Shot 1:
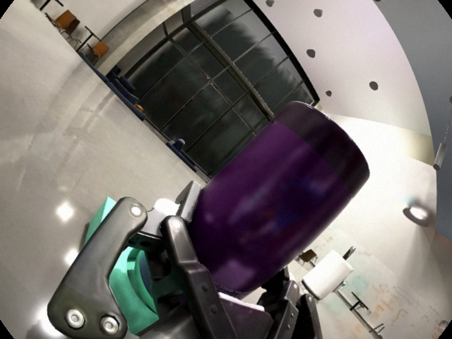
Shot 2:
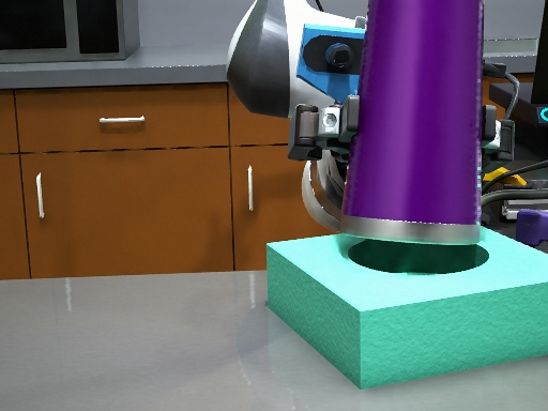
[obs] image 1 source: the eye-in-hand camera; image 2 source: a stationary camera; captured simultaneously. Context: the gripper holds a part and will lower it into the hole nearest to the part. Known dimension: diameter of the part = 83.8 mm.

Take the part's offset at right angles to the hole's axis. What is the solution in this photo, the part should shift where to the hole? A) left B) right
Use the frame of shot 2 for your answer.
B
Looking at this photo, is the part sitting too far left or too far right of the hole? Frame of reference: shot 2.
It's sitting too far left.
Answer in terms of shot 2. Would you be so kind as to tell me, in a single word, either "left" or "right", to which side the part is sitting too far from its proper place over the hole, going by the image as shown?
left
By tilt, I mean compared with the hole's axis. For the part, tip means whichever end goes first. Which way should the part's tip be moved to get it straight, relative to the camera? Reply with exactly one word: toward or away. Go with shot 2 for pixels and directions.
away
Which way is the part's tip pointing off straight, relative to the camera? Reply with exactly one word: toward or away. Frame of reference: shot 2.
toward
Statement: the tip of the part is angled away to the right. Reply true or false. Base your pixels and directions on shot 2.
false
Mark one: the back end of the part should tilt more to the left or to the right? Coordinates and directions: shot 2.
left
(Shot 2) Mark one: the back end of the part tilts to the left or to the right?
right
